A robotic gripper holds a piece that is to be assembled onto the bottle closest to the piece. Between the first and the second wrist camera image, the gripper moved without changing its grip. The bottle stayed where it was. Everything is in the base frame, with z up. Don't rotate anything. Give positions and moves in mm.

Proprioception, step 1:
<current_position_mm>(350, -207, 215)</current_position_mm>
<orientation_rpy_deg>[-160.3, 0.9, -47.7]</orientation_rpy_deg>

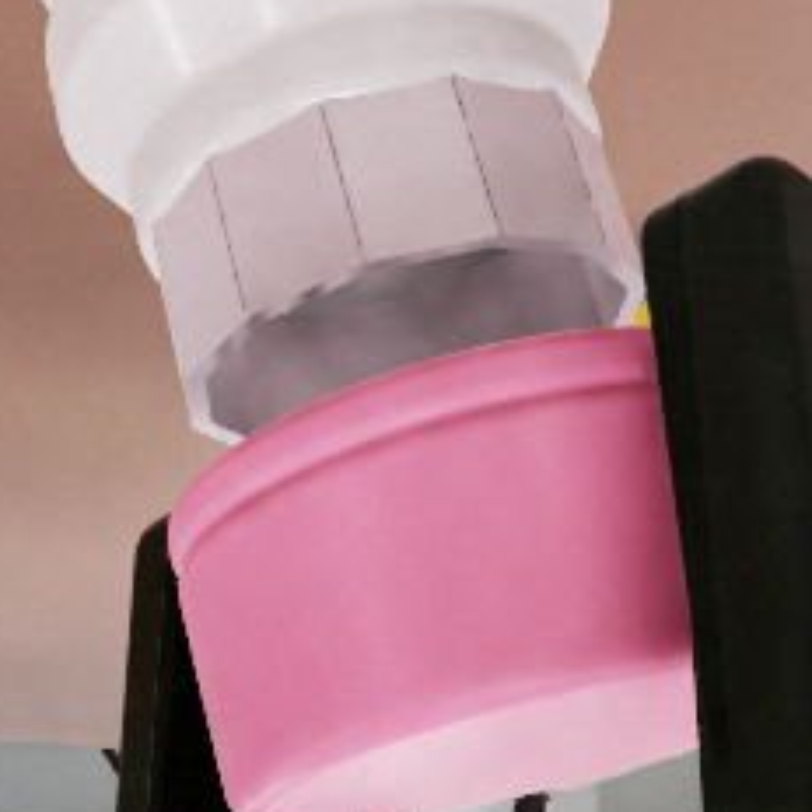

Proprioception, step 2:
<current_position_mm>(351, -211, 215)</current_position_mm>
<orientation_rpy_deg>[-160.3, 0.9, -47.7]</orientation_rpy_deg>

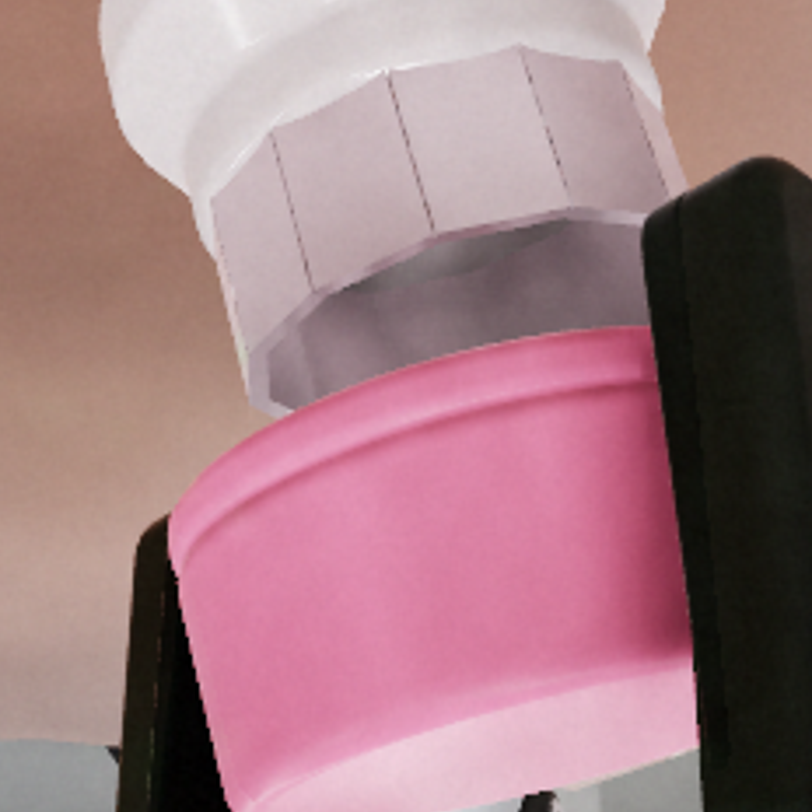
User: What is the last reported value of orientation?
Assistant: [-160.3, 0.9, -47.7]

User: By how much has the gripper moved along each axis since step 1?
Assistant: (1, -4, 0)

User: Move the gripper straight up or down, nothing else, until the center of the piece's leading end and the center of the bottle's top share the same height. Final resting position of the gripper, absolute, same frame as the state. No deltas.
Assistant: (351, -211, 204)
